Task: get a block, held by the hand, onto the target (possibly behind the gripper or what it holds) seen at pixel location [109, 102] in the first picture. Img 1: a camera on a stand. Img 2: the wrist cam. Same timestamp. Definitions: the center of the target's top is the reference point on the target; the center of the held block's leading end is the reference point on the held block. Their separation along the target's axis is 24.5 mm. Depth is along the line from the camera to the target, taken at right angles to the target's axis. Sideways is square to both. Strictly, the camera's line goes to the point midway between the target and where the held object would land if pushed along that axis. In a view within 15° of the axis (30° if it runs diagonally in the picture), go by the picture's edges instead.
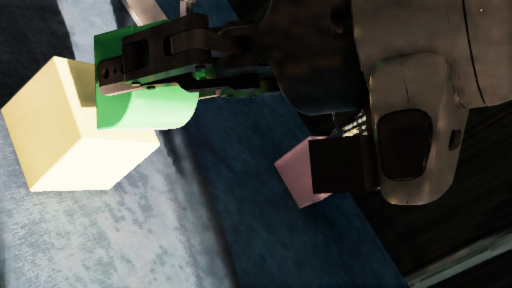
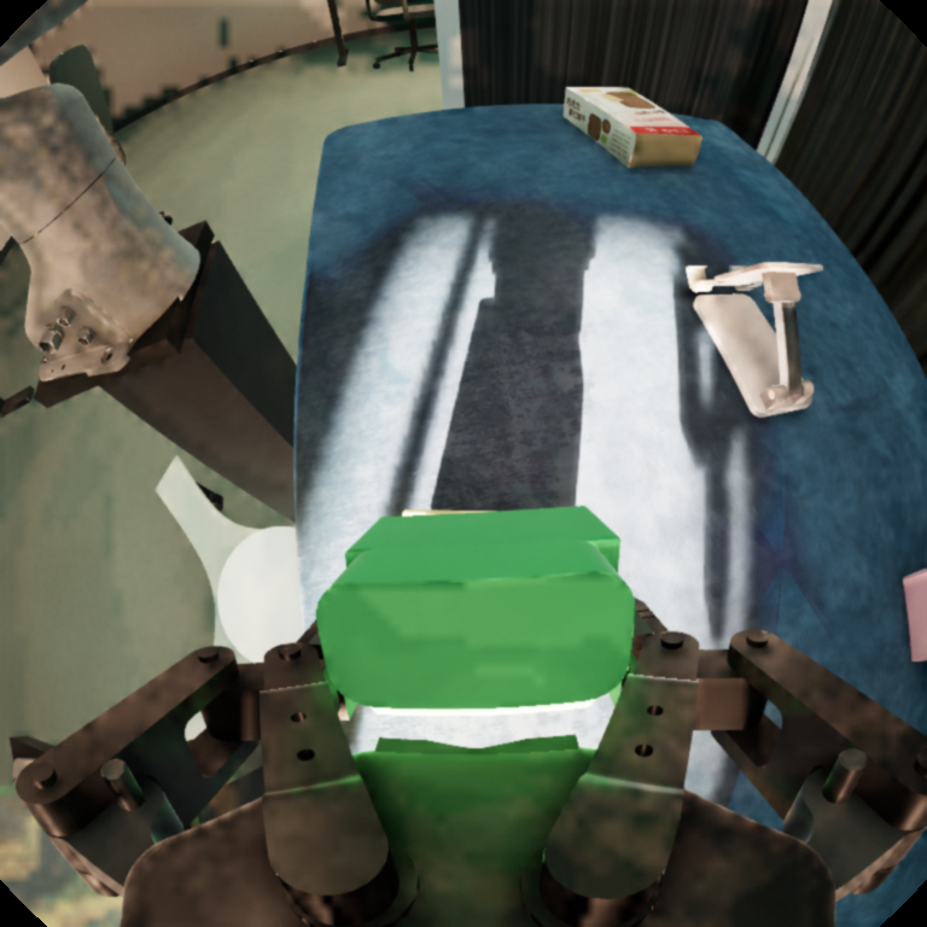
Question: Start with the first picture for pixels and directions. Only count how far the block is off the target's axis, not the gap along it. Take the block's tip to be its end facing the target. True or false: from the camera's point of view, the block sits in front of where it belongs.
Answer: True
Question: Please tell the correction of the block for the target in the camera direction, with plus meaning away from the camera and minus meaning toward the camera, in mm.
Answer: +2.0 mm
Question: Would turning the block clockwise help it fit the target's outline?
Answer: Yes.
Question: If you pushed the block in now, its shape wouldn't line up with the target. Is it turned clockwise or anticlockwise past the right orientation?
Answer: It's turned anticlockwise past it.
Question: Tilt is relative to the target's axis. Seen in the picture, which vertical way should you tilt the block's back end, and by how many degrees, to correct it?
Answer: Up, 22°
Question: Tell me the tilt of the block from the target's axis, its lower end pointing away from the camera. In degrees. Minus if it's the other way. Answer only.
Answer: +17
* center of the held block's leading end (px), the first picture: (131, 85)
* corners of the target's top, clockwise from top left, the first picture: (50, 53), (129, 70), (161, 145), (84, 141)
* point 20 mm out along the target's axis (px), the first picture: (125, 86)
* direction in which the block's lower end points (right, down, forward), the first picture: [-0.85, 0.07, 0.52]
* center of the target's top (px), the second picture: (484, 599)
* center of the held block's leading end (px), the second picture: (483, 603)
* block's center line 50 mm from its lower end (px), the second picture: (480, 696)
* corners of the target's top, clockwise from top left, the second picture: (397, 507), (575, 510), (577, 688), (386, 684)
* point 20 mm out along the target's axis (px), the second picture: (484, 595)
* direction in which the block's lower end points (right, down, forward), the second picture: [0.05, -0.11, 0.99]
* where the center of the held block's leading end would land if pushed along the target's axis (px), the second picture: (483, 606)
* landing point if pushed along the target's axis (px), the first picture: (110, 105)
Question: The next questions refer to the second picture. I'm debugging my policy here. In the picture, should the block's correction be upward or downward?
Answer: Upward
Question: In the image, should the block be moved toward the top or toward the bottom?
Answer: Top
